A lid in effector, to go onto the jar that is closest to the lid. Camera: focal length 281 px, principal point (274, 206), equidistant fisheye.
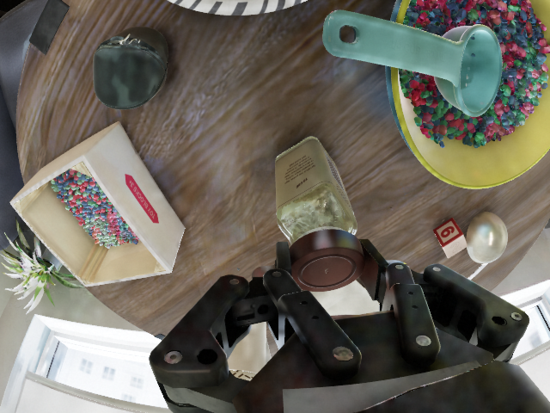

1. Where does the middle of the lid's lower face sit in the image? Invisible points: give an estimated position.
(324, 254)
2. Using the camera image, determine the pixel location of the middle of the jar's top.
(323, 250)
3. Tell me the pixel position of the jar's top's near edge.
(319, 227)
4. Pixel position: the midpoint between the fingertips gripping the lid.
(321, 255)
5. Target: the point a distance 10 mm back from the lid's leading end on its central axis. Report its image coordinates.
(326, 268)
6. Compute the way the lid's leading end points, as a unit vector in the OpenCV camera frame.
[-0.03, -0.68, 0.73]
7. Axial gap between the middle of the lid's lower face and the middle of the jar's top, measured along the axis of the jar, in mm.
3.8 mm
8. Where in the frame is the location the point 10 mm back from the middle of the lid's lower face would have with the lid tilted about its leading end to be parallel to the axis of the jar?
(326, 268)
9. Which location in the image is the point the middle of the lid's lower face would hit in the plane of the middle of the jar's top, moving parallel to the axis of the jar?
(323, 250)
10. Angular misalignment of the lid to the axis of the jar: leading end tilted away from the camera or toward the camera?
toward
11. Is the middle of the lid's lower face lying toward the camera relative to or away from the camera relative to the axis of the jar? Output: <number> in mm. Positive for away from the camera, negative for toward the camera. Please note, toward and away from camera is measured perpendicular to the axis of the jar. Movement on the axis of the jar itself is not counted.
-0.1
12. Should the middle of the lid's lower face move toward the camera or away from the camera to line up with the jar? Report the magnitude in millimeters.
away, 0.1 mm
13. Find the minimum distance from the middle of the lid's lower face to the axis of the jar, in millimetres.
0.2 mm
